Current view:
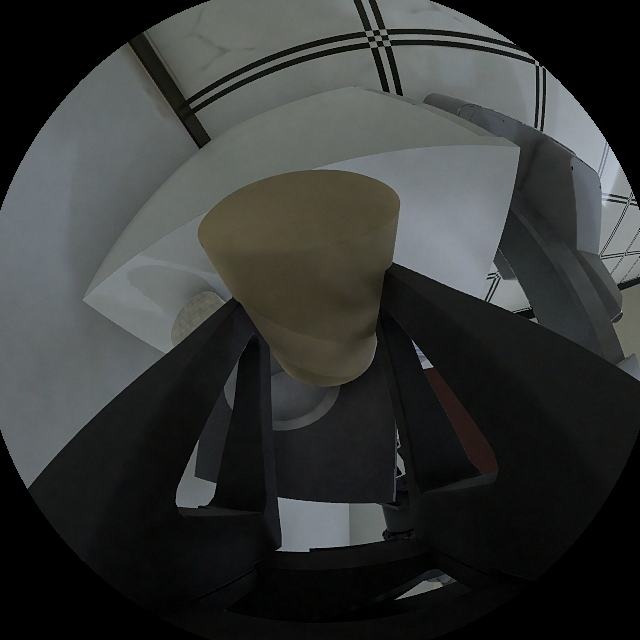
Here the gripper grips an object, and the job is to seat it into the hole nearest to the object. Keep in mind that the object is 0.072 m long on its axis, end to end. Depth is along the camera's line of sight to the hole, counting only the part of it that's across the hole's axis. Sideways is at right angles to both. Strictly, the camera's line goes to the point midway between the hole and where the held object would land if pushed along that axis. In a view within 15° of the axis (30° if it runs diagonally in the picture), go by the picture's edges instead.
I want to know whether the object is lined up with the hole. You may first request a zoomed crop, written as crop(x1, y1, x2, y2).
crop(190, 100, 530, 440)
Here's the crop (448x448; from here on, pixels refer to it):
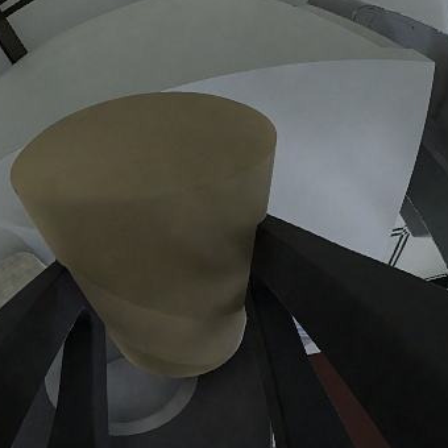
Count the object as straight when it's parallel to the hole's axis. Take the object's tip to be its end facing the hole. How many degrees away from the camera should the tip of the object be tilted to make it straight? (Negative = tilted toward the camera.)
2°
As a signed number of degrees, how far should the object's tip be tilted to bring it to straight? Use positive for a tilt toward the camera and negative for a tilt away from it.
-2°
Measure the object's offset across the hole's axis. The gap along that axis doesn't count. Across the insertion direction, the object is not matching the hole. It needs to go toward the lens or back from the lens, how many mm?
Toward the lens, 2 mm.
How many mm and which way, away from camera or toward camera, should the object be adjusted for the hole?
2 mm toward the camera.
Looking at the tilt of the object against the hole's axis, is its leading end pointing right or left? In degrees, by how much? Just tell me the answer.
0 degrees
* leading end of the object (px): (179, 330)
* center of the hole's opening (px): (116, 371)
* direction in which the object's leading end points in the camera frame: [0.11, 0.53, 0.84]
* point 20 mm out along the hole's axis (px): (99, 351)
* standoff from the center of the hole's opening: 4 mm
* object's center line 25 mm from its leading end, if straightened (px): (173, 292)
